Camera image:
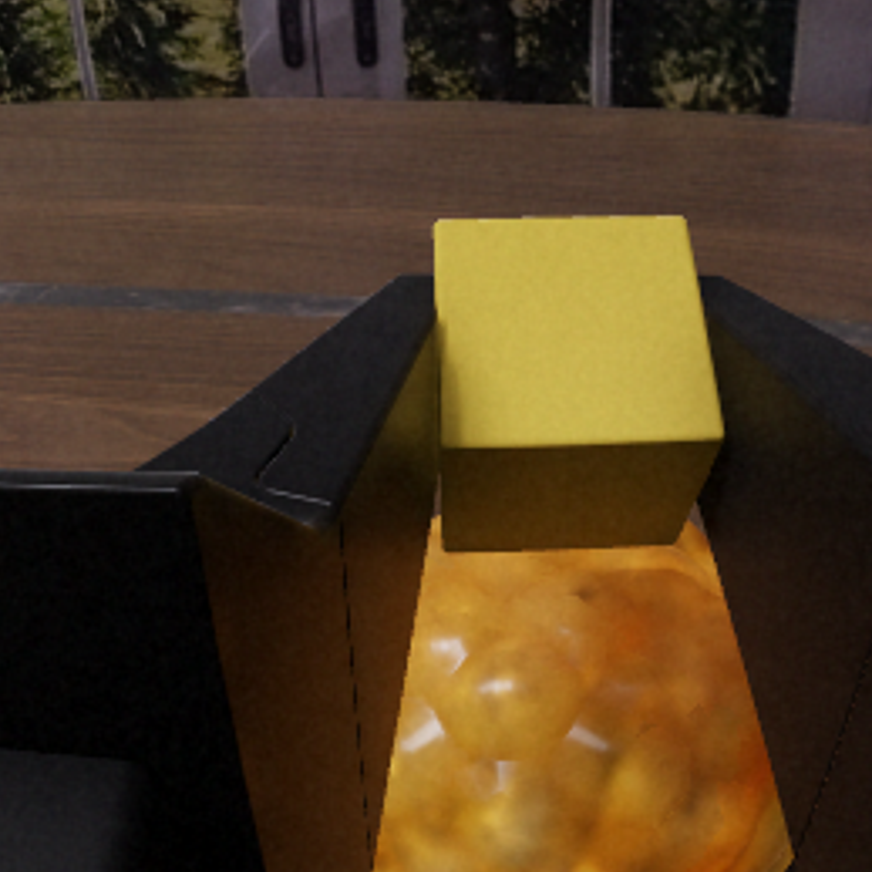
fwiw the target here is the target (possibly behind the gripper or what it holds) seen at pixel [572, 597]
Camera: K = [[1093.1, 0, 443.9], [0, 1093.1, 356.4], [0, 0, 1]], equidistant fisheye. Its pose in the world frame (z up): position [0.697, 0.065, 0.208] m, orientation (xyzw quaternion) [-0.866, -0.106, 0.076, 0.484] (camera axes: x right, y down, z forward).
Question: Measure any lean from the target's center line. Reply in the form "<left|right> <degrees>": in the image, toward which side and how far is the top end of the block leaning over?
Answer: right 4

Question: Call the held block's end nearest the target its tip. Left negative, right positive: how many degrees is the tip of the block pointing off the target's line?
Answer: -4°

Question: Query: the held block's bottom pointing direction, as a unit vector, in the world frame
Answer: [-0.13, 0.43, -0.89]

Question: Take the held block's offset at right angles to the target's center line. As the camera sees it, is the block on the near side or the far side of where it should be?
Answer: the near side

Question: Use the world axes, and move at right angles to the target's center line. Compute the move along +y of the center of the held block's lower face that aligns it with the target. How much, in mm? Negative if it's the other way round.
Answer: 9.5

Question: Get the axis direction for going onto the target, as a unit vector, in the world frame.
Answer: [0.00, 0.00, -1.00]

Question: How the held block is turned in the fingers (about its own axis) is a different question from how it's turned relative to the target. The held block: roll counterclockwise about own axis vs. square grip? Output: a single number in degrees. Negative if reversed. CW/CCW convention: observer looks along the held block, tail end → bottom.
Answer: 2

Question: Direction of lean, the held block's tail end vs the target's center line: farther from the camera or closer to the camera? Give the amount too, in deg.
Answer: 27° closer

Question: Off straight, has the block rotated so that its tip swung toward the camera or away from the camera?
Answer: Away from the camera
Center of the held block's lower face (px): (552, 447)
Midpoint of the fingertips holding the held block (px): (541, 324)
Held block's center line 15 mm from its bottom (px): (564, 376)
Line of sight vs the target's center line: 46°
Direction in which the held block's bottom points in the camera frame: [0.01, 0.53, 0.85]
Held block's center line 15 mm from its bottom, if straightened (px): (556, 327)
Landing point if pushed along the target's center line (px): (545, 646)
